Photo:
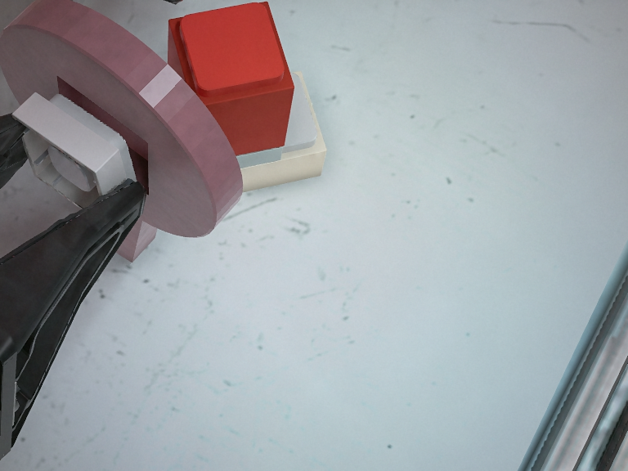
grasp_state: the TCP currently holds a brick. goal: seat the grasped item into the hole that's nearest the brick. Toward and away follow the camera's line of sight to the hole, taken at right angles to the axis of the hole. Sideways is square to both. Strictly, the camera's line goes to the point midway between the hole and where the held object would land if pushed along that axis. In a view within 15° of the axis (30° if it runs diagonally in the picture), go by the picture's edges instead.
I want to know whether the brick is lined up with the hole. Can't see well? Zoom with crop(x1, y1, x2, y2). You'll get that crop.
crop(20, 30, 250, 260)
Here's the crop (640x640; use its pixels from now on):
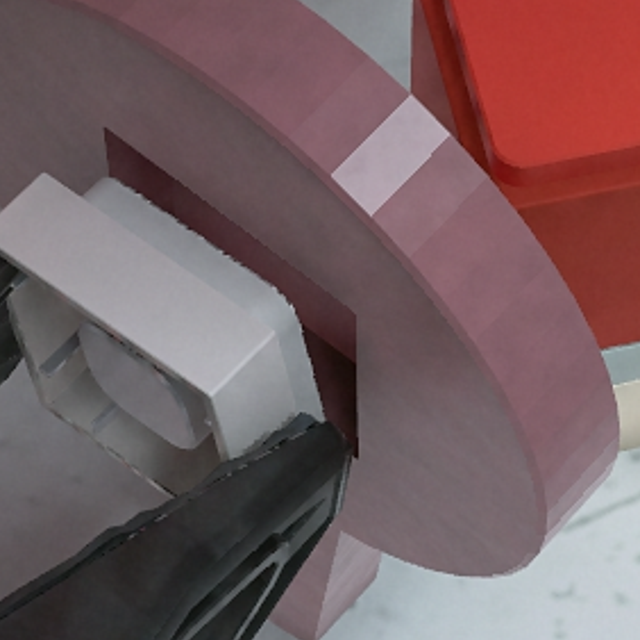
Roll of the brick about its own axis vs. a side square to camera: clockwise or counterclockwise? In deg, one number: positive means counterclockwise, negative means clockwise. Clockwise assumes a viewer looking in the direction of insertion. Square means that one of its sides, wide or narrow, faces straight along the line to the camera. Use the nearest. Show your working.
Across its leading end, its midline runs from [122, 240] to [316, 375]
Square to the camera, that would run from [122, 211] to [312, 402]
So it's rolled about 31° counterclockwise
Answer: 31
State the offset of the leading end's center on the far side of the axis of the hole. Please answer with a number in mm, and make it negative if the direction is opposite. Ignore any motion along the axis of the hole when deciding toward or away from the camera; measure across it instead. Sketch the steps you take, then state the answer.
Leading end at [218, 307], hole at [234, 297]
Gap along the axis ≈ 2.5 mm
Pushed straight in, it lands at [234, 290]
Its miss has a component of 4.9 px toward the camera
Scale that way ≈ 3.33 px/mm
Offset = 4.9 / 3.33 = 1.5 mm
Answer: -1.5
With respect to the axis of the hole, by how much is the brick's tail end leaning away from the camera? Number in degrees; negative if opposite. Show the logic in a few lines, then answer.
Leading end at [218, 307]
10 mm back along its center line: [150, 373]
If it were straight, that would be at [152, 374]
The difference has a component of 0.5 px away from the camera
At about 3.13 px/mm, that's 0.5 / 3.13 = 0.2 mm
Its tail end leans asin(0.2 / 10) = 1° that way, so its leading end points toward the camera
Answer: 1
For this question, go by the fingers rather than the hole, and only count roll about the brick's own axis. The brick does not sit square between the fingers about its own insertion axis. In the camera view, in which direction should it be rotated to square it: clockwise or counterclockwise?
Clockwise
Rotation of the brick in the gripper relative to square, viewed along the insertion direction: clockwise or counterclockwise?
Counterclockwise
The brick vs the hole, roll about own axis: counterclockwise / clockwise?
Counterclockwise
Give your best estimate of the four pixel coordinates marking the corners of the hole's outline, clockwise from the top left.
[102, 124], [355, 313], [358, 460], [122, 283]
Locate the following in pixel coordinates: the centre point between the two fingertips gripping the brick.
[181, 350]
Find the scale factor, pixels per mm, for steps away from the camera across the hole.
3.3
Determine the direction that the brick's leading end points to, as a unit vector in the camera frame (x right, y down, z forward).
[0.62, -0.69, 0.37]
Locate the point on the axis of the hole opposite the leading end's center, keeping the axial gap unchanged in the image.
[218, 314]
